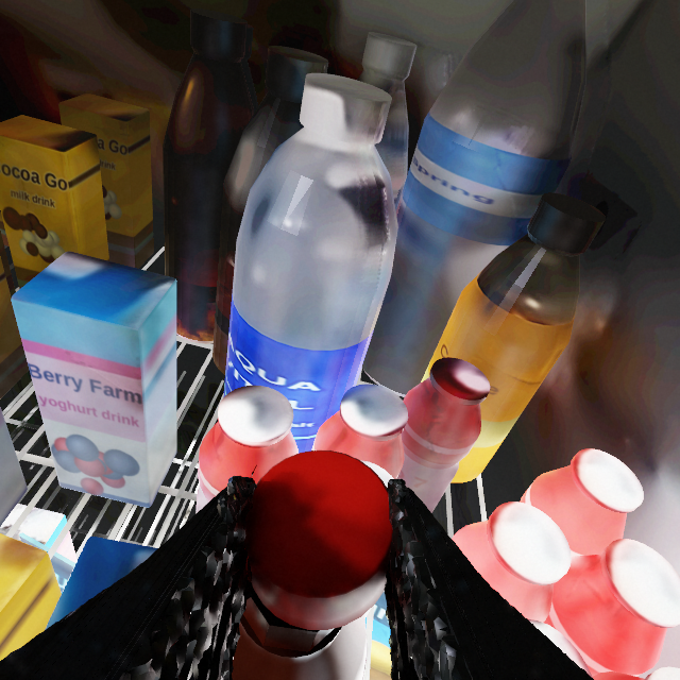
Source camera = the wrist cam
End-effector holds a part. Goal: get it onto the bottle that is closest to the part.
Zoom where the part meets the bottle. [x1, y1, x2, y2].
[210, 390, 500, 680]
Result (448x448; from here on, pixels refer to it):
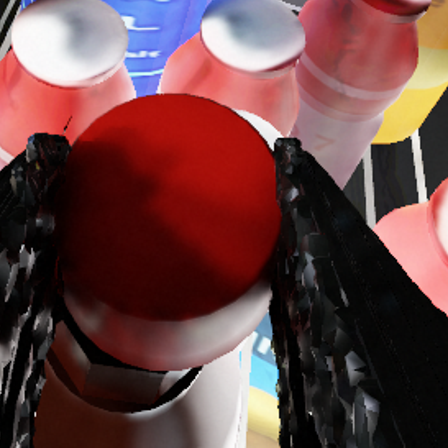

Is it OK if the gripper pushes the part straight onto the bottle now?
Not yet. Tilt the part's back end 8° right and 9° away from the camera, pivoting on its leading end. Shift the part 2.5 mm left and 3.2 mm toward the camera. Then guide it straight on.

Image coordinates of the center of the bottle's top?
(139, 275)

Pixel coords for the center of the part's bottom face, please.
(169, 243)

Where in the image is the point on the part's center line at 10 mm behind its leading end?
(170, 212)

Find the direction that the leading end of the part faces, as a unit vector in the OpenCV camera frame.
[-0.03, 0.71, 0.71]

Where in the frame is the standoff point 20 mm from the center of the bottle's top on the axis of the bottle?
(165, 199)

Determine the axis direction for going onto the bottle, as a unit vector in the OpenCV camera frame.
[-0.21, 0.76, 0.61]

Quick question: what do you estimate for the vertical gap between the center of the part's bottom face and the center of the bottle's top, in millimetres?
5.2

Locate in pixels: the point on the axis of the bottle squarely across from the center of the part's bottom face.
(145, 257)

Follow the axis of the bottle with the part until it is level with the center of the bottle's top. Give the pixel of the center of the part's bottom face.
(163, 261)
